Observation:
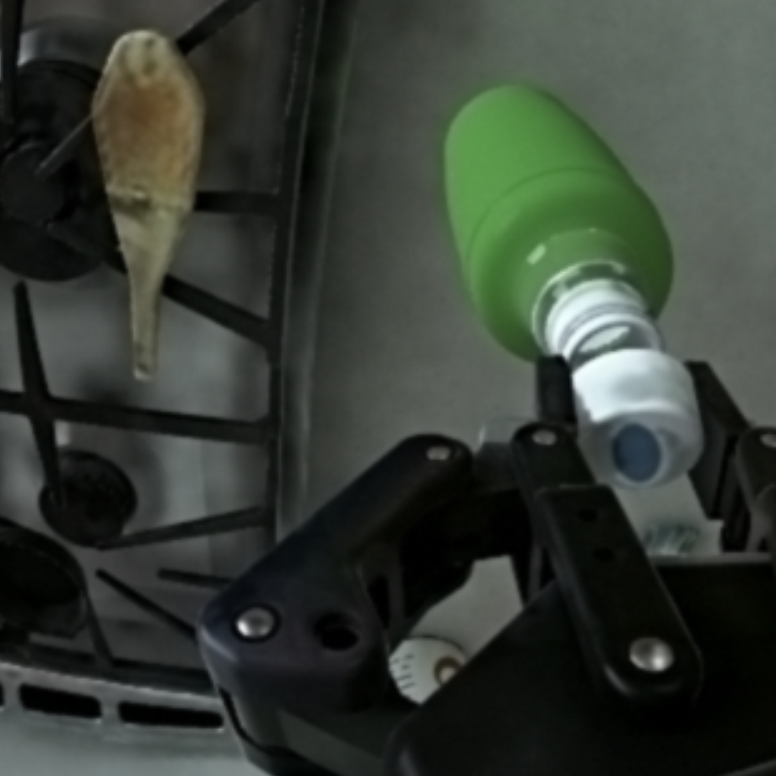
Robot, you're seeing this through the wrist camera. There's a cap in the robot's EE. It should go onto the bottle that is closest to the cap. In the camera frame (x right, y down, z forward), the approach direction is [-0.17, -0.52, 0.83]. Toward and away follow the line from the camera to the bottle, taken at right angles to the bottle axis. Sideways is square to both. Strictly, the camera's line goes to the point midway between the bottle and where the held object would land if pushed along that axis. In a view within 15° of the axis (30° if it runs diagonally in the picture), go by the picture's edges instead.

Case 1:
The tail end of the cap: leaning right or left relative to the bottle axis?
Left

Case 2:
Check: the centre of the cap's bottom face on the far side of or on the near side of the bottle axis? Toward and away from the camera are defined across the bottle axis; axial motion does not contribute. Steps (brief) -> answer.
Leading end at (628,396), bottle at (616,366)
Gap along the axis ≈ 15.1 mm
Pushed straight on, it lands at (611,361)
Its miss has a component of 6.7 px to the near side
Scale that way ≈ 3.28 px/mm
Offset = 6.7 / 3.28 = 2.0 mm
Final answer: Near side

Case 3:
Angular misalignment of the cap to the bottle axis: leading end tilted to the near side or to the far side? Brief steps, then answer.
Leading end at (628,396)
10 mm back along its center line: (633,429)
If it were straight, that would be at (640,422)
The difference has a component of 4.3 px to the far side
At about 3.43 px/mm, that's 4.3 / 3.43 = 1.3 mm
Its tail end leans asin(1.3 / 10) = 7° that way, so its leading end points to the near side
Final answer: Near side
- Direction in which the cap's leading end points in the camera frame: [-0.03, -0.69, 0.72]
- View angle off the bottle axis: 36°
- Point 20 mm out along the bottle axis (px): (639,413)
